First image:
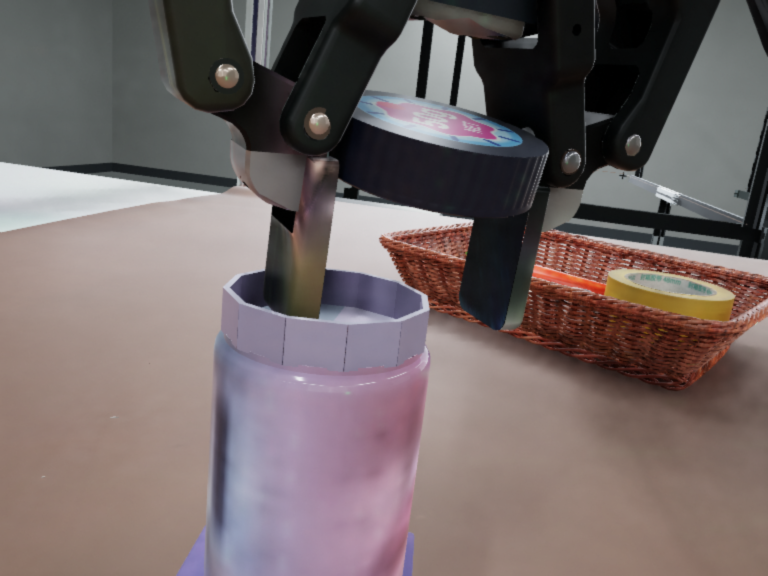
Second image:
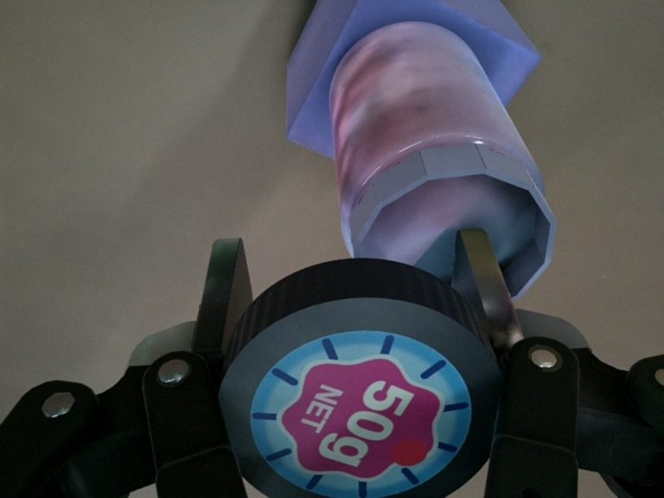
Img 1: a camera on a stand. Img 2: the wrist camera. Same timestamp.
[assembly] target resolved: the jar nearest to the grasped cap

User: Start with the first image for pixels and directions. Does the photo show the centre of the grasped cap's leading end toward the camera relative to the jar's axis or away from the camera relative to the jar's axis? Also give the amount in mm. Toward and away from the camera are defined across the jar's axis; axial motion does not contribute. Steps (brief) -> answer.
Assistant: The first image: leading end at (423, 176), jar at (329, 291)
The second image: leading end at (357, 372), jar at (453, 254)
Let g be the gap along the axis, d the offset away from the first image's camera, and s the offset to the right in the first image
s ≈ 18.7 mm
In the first image it looks 29.0 mm out along the axis: 0.96 g + 0.26 d - 0.02 s = 29.0
In the second image it looks -24.4 mm across the axis (right is positive): -0.68 d - 0.73 s = -24.4
Solving: g = 26.3 mm, d = 15.8 mm
Answer: 15.8 mm away
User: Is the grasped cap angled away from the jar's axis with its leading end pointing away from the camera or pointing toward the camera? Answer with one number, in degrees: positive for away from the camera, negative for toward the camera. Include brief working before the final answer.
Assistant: If it were straight, the grasped cap would be seen about 86° from end-on
It's seen about 75° from end-on
Its tail end leans 86 - 75 = 11° toward the camera, so its leading end points away from the camera
Answer: 11
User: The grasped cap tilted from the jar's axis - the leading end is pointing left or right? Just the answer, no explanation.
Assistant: left
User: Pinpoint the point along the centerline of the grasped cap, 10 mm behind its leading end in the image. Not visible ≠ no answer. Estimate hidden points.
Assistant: (434, 134)
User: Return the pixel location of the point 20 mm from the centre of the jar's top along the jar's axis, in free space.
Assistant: (337, 201)
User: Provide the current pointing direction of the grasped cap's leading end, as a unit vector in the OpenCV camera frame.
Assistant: [-0.21, 0.88, 0.43]
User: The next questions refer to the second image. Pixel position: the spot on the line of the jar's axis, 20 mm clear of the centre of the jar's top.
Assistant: (473, 320)
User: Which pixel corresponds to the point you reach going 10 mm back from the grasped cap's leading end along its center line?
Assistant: (360, 407)
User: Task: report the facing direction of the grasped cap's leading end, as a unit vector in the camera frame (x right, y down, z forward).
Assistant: [-0.02, -0.46, 0.89]
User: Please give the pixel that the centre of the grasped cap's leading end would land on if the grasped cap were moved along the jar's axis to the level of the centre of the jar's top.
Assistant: (348, 282)
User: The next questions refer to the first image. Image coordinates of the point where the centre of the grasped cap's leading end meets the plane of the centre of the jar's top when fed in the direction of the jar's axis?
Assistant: (410, 282)
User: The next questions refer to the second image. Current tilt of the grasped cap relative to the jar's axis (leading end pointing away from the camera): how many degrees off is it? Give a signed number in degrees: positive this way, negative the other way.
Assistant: 13
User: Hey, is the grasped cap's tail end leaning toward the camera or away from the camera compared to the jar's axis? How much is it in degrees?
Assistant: 13° toward
